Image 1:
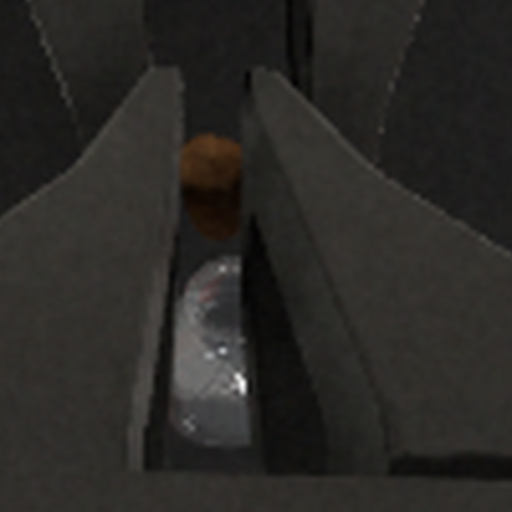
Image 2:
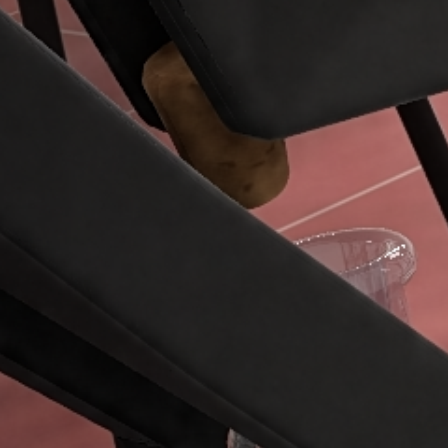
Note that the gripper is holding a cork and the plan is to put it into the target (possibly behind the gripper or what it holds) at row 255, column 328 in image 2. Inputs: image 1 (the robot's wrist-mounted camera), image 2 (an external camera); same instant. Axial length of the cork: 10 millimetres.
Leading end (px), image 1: [220, 224]
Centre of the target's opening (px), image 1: [234, 298]
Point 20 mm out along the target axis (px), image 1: [234, 189]
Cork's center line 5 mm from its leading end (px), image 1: [213, 193]
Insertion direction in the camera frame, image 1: [0.05, 0.61, 0.79]
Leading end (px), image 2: [247, 196]
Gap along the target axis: 5.9 mm
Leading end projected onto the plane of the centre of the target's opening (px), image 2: [271, 289]
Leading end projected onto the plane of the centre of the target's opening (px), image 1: [220, 255]
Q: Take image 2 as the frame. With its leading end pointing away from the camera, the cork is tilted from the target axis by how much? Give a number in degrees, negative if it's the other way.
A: 10
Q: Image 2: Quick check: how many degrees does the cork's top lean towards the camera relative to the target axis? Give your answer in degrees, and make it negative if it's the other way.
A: 10
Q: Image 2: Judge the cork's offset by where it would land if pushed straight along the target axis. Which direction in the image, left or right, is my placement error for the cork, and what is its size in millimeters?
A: Left, 3.8 mm
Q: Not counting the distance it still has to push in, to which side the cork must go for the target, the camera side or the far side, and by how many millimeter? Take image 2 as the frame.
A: To the far side, 3.9 mm.
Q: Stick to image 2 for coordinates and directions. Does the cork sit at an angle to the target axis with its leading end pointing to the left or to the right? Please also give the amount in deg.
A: Right, 2°
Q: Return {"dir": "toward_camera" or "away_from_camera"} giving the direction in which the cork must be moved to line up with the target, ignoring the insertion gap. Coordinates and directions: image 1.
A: {"dir": "toward_camera"}
